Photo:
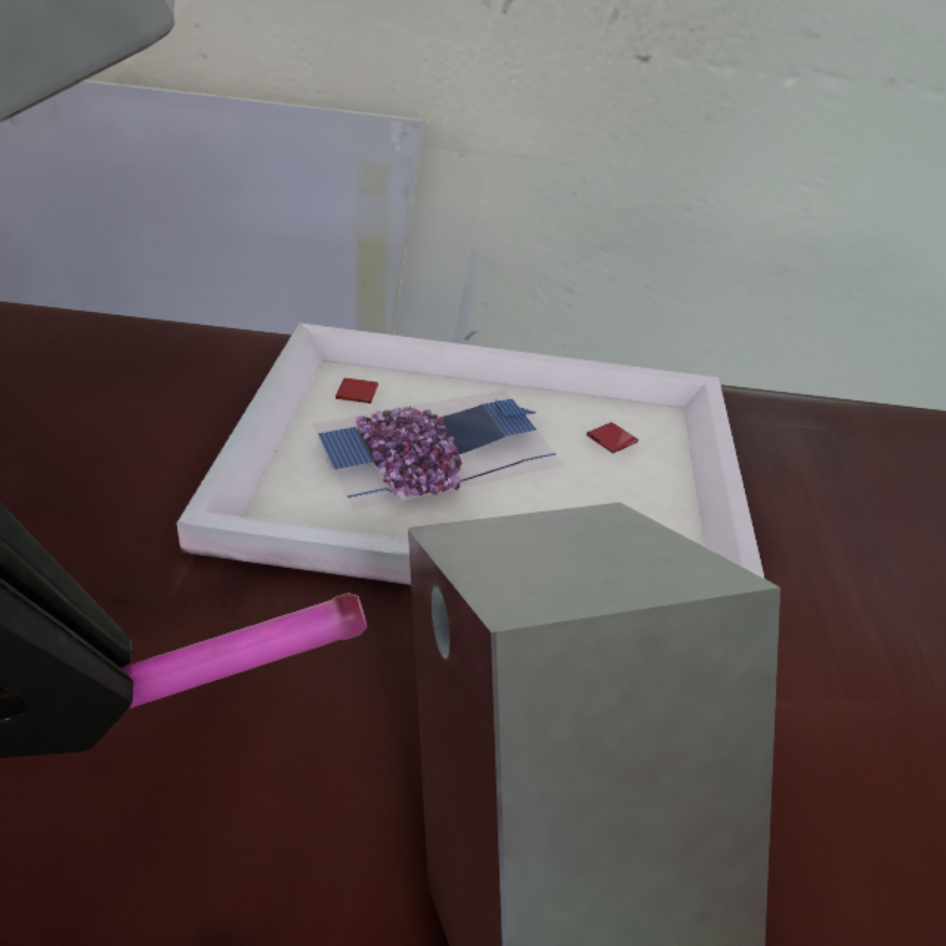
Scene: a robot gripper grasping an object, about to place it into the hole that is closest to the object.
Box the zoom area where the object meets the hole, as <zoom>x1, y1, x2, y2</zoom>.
<zoom>220, 430, 600, 810</zoom>
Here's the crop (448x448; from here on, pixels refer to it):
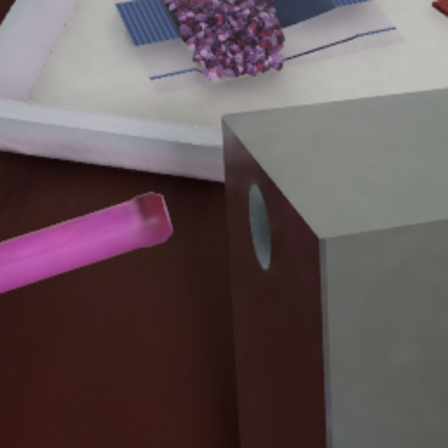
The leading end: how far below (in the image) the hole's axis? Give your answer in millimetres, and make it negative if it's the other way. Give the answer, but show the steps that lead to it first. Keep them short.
Leading end at (167, 213), hole at (259, 226)
Gap along the axis ≈ 13.4 mm
Pushed straight in, it lands at (253, 201)
Its miss has a component of 25.9 px up in the image
Scale that way ≈ 6.57 px/mm
Offset = 25.9 / 6.57 = 3.9 mm
Answer: -3.9
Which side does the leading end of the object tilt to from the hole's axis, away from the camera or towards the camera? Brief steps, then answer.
If it were straight, the object would be seen about 83° from end-on
It's seen about 93° from end-on
Its back end leans 93 - 83 = 10° away from the camera, so its leading end points towards the camera
Answer: Towards
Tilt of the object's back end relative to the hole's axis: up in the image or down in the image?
Down
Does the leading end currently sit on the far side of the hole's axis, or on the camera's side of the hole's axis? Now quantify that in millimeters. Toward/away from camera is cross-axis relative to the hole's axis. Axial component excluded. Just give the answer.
Far side, 1.9 mm
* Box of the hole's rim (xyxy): [249, 184, 270, 269]
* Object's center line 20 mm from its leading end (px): (38, 255)
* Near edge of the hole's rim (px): (268, 225)
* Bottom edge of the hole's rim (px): (265, 269)
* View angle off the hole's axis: 78°
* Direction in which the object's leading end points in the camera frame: [0.95, -0.29, 0.11]
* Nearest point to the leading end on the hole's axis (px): (172, 239)
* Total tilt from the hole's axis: 14°
